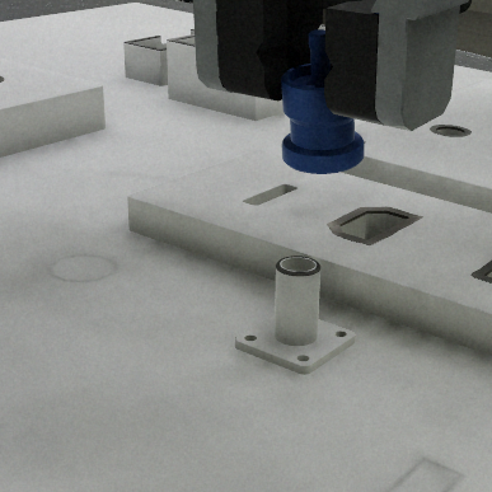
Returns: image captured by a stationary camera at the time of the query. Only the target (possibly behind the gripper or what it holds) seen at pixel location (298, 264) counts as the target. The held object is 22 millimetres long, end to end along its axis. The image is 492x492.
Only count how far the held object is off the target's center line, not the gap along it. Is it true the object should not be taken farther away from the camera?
Yes
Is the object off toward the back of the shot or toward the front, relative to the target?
Toward the back
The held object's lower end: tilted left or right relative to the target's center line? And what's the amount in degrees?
4° right
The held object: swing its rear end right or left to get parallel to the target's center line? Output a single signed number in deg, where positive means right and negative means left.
4
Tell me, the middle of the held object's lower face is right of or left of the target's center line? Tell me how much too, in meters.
0.0038 m right
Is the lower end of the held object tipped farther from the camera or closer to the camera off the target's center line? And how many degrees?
6° farther
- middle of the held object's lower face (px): [323, 158]
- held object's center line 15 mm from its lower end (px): [320, 75]
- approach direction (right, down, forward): [-0.06, 0.88, 0.46]
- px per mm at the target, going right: 5.4
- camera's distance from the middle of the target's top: 18.2 cm
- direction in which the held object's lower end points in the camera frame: [0.01, 0.83, 0.55]
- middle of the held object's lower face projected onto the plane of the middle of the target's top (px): [318, 262]
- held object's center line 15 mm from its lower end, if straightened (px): [327, 72]
